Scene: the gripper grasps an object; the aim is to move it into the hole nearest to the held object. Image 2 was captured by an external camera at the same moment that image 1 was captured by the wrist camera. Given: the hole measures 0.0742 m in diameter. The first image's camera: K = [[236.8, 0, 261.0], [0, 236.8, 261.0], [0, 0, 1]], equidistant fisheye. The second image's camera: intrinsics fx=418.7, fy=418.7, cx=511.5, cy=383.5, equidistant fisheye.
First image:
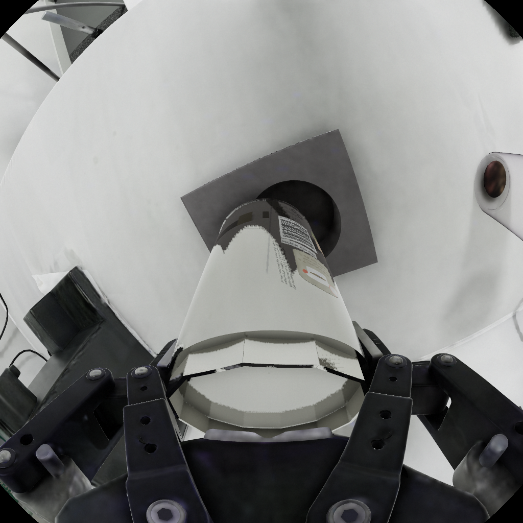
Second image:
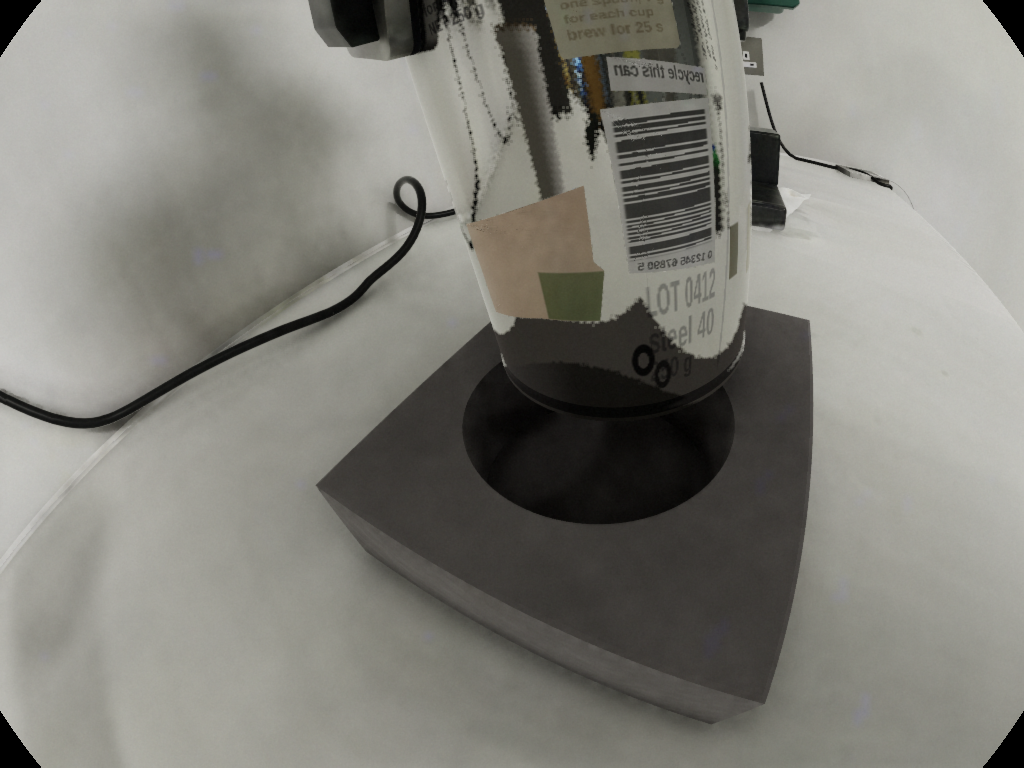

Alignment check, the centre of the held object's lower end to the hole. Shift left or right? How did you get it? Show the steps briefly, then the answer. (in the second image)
Leading end at (621, 330), hole at (598, 405)
Gap along the axis ≈ 8.9 mm
Pushed straight in, it lands at (621, 354)
Its miss has a component of 22.7 px right
Scale that way ≈ 3.42 px/mm
Offset = 22.7 / 3.42 = 6.6 mm
Answer: left

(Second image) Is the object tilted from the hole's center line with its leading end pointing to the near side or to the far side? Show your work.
Leading end at (621, 330)
50 mm back along its center line: (598, 164)
If it were straight, that would be at (616, 160)
The difference has a component of 1.7 px to the near side
At about 0.64 px/mm, that's 1.7 / 0.64 = 2.7 mm
Its rear end leans asin(2.7 / 50) = 3° that way, so its leading end points to the far side
Answer: far side

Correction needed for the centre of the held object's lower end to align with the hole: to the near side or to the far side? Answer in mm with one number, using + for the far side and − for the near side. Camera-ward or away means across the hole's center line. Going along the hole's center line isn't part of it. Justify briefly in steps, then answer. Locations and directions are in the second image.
The second image: leading end at (621, 330), hole at (598, 405)
The first image: leading end at (265, 244), hole at (294, 227)
Let g be the gap along the axis, d the offset away from the second image's camera, and s the offset to the right in the second image
s ≈ 6.6 mm
In the second image it looks 22.2 mm out along the axis: 0.74 g + 0.67 d - 0.03 s = 22.2
In the first image it looks -22.4 mm across the axis (right is positive): -0.78 d - 0.63 s = -22.4
Solving: g = 9.1 mm, d = 23.4 mm
Answer: -23.4

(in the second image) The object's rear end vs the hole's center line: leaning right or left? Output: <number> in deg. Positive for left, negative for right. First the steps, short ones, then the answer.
Leading end at (621, 330)
50 mm back along its center line: (598, 164)
If it were straight, that would be at (616, 160)
The difference has a component of 18.3 px left
At about 4.07 px/mm, that's 18.3 / 4.07 = 4.5 mm
Its rear end leans asin(4.5 / 50) = 5° that way, so its leading end points right
Answer: +5
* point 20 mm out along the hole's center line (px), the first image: (294, 237)
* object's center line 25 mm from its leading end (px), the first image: (266, 261)
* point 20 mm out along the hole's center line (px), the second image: (597, 343)
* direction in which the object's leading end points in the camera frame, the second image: [0.24, 0.74, 0.63]
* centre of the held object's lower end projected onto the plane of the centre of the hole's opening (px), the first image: (266, 240)

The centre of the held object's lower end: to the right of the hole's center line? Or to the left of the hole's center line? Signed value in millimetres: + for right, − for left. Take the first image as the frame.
-20.6

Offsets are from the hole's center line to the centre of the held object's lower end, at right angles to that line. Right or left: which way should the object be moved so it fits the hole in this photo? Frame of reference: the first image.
right
